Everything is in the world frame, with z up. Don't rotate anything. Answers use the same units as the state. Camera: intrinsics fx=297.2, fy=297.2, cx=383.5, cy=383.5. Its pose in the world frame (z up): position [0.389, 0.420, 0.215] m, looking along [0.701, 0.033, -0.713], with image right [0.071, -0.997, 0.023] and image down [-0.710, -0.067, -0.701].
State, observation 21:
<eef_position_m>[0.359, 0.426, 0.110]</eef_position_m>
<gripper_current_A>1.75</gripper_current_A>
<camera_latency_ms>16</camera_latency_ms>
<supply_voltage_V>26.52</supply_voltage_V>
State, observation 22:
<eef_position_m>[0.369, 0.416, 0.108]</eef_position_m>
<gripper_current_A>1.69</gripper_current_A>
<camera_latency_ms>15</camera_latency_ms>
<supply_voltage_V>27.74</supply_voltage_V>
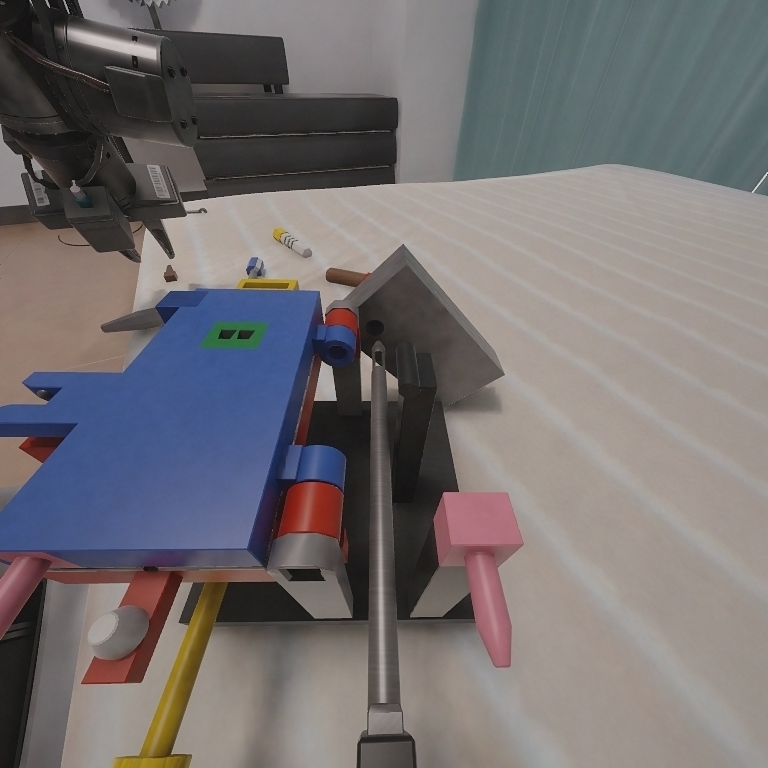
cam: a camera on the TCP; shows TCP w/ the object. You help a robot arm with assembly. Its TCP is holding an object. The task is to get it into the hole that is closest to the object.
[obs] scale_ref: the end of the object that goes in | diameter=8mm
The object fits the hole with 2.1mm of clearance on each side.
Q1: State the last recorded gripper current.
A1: 1.69 A

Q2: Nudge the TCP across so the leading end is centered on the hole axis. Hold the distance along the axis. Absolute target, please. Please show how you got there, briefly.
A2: Now at [0.369, 0.416, 0.108]
Move by [0.000, 0.002, -0.001]
x: 0.369 + 0.000 = 0.369
y: 0.416 + 0.002 = 0.418
z: 0.108 - 0.001 = 0.107
Answer: [0.369, 0.418, 0.107]

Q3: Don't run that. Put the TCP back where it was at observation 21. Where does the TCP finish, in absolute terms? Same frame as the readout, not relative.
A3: [0.359, 0.426, 0.110]
